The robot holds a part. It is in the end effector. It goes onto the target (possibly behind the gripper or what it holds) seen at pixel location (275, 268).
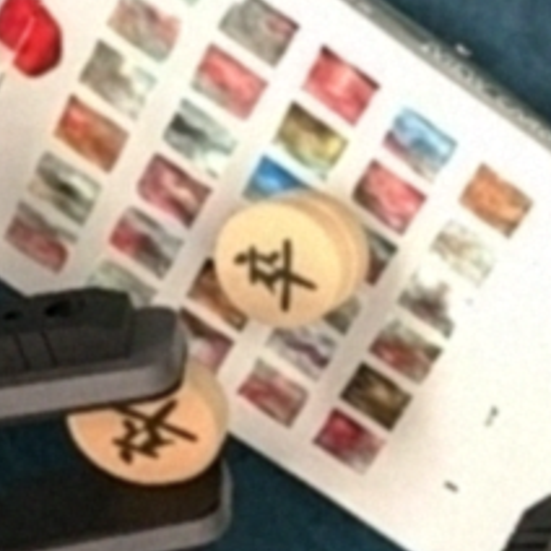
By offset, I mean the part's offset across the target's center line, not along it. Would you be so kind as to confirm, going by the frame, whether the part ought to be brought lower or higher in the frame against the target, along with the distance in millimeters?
Higher, 17.2 mm
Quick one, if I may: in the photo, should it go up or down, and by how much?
Up, 17.2 mm
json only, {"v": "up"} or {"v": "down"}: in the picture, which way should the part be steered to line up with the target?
{"v": "up"}
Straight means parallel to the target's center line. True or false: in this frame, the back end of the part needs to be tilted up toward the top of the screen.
True
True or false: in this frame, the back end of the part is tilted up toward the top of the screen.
False
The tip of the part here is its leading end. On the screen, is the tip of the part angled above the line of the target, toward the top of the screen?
Yes
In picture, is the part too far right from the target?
No
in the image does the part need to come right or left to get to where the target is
right
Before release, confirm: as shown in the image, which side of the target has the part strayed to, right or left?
Left
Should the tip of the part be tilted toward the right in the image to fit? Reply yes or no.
yes
